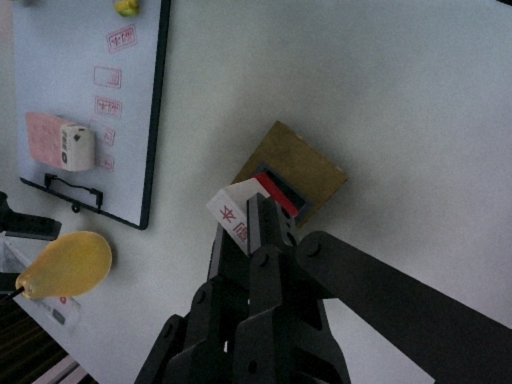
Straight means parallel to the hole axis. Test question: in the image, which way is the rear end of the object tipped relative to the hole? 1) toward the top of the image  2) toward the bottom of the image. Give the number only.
1

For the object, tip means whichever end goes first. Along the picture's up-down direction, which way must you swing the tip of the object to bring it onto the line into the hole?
Upward

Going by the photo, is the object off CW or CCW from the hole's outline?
It's off 8° CW.
